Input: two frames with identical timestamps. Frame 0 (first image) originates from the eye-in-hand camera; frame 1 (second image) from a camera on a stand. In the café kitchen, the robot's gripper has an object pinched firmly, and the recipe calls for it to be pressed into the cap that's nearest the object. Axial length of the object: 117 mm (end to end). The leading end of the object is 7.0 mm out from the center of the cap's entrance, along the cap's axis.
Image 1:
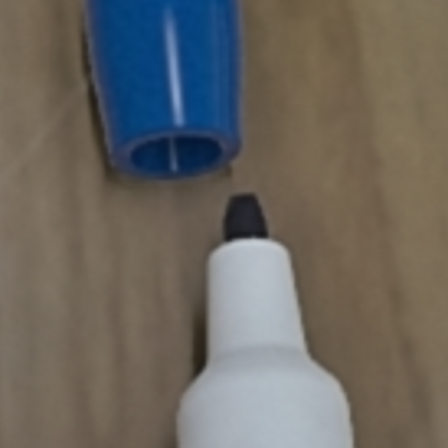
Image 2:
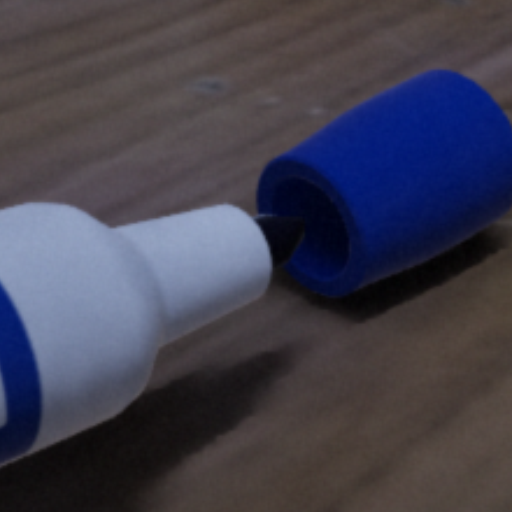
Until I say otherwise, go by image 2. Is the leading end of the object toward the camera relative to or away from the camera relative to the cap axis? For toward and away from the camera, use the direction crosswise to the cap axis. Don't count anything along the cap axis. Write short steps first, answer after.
Image 2: leading end at [304, 232], cap at [308, 228]
Image 1: leading end at [236, 189], cap at [176, 155]
Let g be the gap along the axis, d the offset away from image 2's camera, and s the offset downward in image 2
s ≈ 0.1 mm
In image 2 it looks 0.5 mm out along the axis: 0.8 g + 0.61 d = 0.5
In image 1 it looks 6.3 mm across the axis (right is positive): -0.75 d + 0.66 s = 6.3
Solving: g = 7.0 mm, d = -8.3 mm
Answer: toward
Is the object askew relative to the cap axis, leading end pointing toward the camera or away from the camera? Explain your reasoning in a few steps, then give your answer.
Leading end at [304, 232]
20 mm back along its center line: [133, 293]
If it were straight, that would be at [136, 322]
The difference has a component of 9.8 px toward the camera
At about 6.14 px/mm, that's 9.8 / 6.14 = 1.6 mm
Its rear end leans asin(1.6 / 20) = 5° that way, so its leading end points away from the camera
Answer: away
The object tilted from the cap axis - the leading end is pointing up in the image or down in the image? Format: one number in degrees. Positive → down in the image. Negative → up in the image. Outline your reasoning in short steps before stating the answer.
Leading end at [304, 232]
20 mm back along its center line: [133, 293]
If it were straight, that would be at [136, 322]
The difference has a component of 27.4 px up in the image
At about 12.19 px/mm, that's 27.4 / 12.19 = 2.2 mm
Its rear end leans asin(2.2 / 20) = 6° that way, so its leading end points down in the image
Answer: 6
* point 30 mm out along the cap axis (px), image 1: [199, 408]
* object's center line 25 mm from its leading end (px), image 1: [255, 397]
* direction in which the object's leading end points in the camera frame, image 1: [-0.06, -0.91, 0.41]
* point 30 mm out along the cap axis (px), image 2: [65, 358]
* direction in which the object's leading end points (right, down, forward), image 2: [0.59, -0.35, 0.73]
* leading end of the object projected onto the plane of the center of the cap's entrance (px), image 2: [355, 205]
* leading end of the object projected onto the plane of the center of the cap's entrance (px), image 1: [231, 131]
